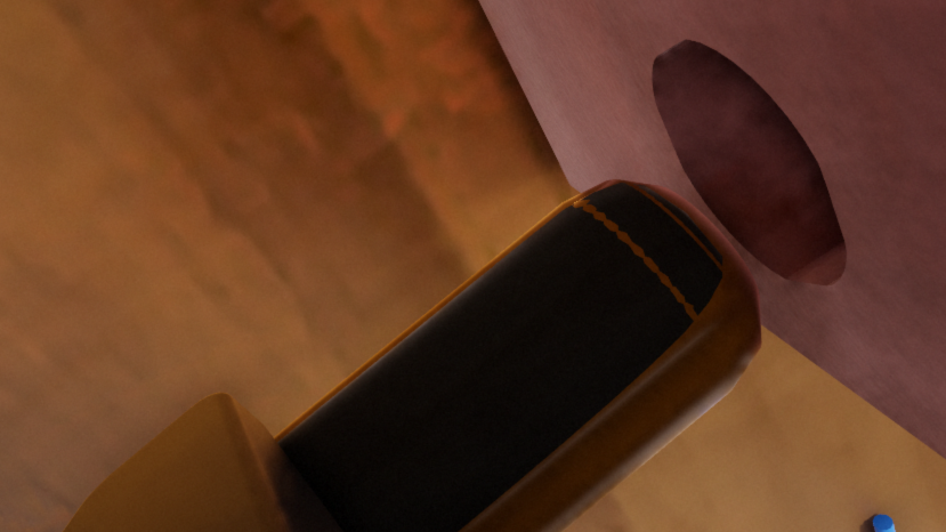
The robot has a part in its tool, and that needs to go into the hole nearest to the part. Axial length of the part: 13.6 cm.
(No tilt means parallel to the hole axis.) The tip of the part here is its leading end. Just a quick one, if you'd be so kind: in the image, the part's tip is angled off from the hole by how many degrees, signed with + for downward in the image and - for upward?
-7°

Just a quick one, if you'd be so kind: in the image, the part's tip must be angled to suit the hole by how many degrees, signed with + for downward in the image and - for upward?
+7°

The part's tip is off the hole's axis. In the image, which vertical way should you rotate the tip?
Down

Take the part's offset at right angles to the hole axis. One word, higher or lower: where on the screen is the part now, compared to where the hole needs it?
lower

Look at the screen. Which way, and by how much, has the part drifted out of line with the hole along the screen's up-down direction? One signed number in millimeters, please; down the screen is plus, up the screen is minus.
+3 mm

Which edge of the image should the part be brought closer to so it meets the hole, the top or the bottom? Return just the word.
top

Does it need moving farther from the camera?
No.

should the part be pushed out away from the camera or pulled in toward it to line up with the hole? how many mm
pulled in toward the camera, 3 mm
